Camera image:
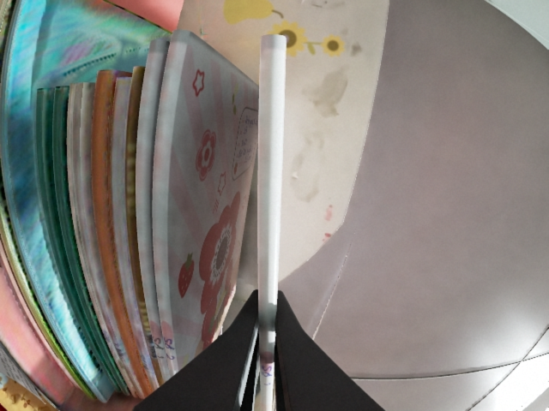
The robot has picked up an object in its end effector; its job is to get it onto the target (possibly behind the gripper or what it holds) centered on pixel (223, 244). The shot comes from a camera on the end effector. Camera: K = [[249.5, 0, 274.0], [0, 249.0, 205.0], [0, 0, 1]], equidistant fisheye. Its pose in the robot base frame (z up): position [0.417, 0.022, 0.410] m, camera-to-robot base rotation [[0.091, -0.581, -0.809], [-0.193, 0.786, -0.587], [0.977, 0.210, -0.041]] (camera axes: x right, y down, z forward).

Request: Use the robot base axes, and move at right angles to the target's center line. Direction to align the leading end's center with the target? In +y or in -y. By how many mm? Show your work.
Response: Move down in the image ≈ 0.6 mm, along [-0.42, 0.91, 0.00]
Move away from the camera ≈ -0.9 mm, along [-0.91, -0.42, 0.00]
y: 0.6 × 0.91 + -0.9 × -0.42 = 0.9 mm
So: 0.9 mm +y

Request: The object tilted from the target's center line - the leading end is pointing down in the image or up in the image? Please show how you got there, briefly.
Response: Leading end at [265, 253]
10 mm back along its center line: [280, 253]
If it were straight, that would be at [280, 256]
The difference has a component of 2.9 px up in the image
At about 1.5 px/mm, that's 2.9 / 1.5 = 1.9 mm
Its rear end leans asin(1.9 / 10) = 11° that way, so its leading end points down in the image
So: down

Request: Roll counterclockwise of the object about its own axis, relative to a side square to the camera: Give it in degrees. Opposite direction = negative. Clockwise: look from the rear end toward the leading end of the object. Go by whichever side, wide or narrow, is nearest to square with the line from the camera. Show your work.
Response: Across its leading end, its midline runs from [264, 350] to [268, 79]
Square to the camera, that would run from [262, 396] to [270, 109]
So it's rolled about 32° counterclockwise
So: 32

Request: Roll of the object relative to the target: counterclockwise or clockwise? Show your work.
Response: Across its leading end, its midline runs from [264, 350] to [268, 79]
Matched to the target, that would run from [264, 352] to [268, 80]
So it's rolled about 2° counterclockwise
So: counterclockwise

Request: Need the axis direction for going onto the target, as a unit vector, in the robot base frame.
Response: [0.00, 0.00, -1.00]

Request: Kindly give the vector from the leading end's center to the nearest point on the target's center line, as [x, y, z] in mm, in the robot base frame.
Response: [0.6, 0.9, 0.0]

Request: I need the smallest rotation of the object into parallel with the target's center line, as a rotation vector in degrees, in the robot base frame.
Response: [-10, -4, 0]

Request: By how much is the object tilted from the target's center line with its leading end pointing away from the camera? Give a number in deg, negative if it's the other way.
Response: -1
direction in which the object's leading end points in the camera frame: [-1.00, -0.03, -0.01]
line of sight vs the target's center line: 78 degrees
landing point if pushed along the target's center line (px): [224, 243]
